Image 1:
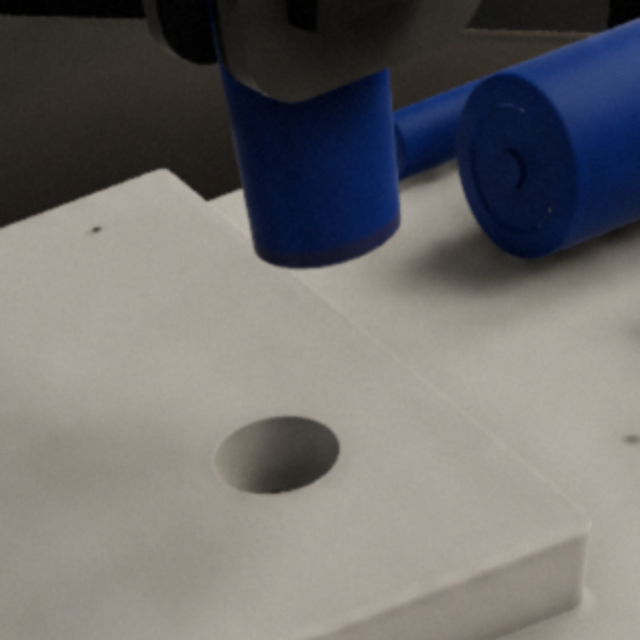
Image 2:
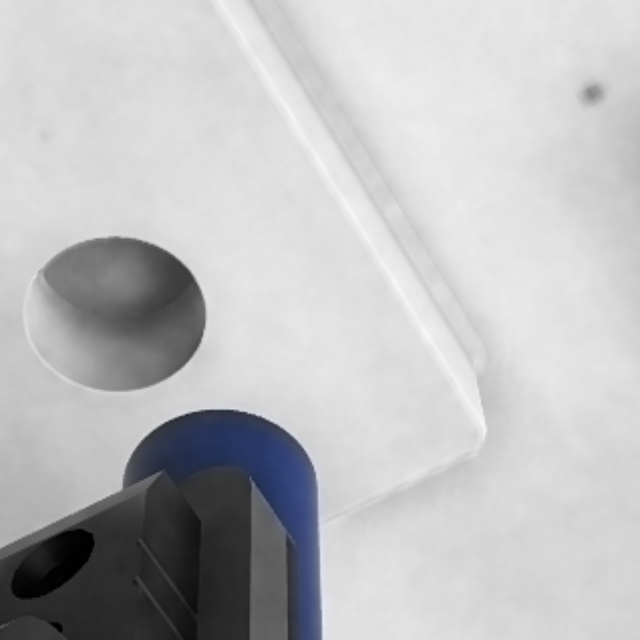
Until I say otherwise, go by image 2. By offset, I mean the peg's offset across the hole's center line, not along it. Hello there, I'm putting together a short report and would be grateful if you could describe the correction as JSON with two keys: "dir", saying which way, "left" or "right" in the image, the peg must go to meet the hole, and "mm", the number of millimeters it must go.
{"dir": "left", "mm": 9.5}
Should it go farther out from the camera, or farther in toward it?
Farther out from the camera, 1.8 mm.
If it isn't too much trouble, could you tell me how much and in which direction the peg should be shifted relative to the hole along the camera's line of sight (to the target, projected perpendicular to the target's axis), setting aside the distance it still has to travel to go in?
1.8 mm away from the camera
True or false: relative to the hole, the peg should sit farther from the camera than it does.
True
